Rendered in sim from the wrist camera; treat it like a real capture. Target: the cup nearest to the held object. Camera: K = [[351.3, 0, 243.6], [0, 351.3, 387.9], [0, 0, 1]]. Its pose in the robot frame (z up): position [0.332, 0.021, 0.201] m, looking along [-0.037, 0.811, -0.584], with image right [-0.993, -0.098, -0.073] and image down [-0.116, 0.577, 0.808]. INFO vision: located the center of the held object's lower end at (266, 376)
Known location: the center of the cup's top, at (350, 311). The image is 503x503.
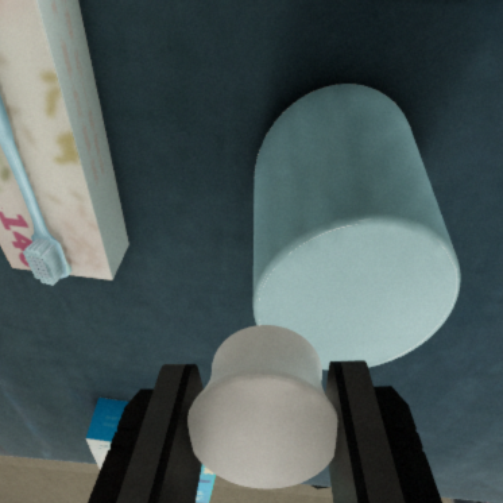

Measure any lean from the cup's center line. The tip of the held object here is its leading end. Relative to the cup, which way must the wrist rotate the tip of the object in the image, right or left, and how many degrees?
Right, 3 degrees

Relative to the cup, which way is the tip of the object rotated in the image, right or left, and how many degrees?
Left, 3 degrees

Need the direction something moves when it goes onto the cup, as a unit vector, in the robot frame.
[0.00, 0.00, -1.00]

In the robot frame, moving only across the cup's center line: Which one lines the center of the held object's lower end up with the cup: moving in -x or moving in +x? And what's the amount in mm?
30.9 mm -x

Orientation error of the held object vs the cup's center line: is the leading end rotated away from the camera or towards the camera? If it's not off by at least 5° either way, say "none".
away

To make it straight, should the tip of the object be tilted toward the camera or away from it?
The tip should be tilted 18° toward the camera.

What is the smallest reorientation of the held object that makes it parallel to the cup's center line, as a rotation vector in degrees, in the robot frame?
[-18, -3, 0]

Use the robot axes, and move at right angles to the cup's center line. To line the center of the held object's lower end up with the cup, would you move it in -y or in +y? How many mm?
12.7 mm +y

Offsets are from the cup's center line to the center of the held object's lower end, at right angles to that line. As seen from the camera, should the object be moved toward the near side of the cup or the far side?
far
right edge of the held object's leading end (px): (322, 370)
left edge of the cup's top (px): (254, 321)
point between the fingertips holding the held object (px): (263, 411)
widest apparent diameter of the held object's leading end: 110 px
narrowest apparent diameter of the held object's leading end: 93 px
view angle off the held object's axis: 34°
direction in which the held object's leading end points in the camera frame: [0.09, -0.58, 0.81]
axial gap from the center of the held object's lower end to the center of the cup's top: 44.1 mm
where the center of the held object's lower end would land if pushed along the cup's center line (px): (271, 270)
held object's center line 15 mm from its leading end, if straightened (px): (263, 427)
